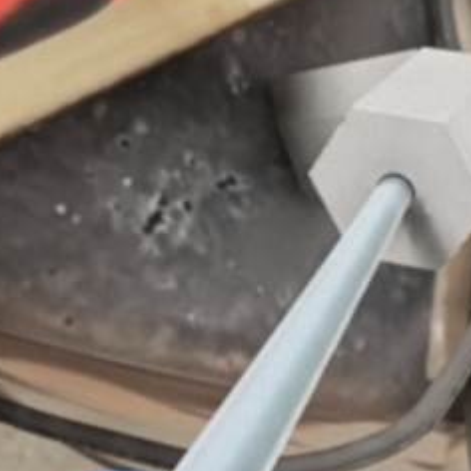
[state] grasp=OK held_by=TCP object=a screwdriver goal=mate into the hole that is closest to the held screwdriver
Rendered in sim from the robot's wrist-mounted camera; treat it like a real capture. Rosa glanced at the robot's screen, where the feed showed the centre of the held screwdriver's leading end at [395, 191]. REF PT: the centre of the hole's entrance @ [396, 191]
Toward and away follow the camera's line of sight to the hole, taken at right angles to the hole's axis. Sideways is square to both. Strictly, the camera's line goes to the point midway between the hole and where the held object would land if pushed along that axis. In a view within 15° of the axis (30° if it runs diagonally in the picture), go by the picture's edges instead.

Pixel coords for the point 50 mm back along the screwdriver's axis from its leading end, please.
[354, 267]

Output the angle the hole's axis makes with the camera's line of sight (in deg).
32°

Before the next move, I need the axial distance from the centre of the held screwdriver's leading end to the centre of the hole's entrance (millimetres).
3 mm

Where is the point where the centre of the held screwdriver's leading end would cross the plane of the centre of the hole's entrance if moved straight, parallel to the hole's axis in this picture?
[400, 184]

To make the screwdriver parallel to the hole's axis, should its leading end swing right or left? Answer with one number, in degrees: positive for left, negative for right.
-4

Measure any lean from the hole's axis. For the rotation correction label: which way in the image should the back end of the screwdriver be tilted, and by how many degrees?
Left, 4°

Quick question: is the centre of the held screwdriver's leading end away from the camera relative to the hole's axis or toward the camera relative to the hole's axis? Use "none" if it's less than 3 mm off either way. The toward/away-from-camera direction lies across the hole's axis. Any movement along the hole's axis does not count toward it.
none

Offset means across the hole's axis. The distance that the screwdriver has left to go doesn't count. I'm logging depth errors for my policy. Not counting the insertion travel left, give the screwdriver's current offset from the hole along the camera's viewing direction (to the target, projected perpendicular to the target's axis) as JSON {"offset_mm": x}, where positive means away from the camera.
{"offset_mm": -2}

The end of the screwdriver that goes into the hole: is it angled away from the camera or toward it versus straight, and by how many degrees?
Away from the camera, 16°

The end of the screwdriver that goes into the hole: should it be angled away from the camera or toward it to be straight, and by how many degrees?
Toward the camera, 16°
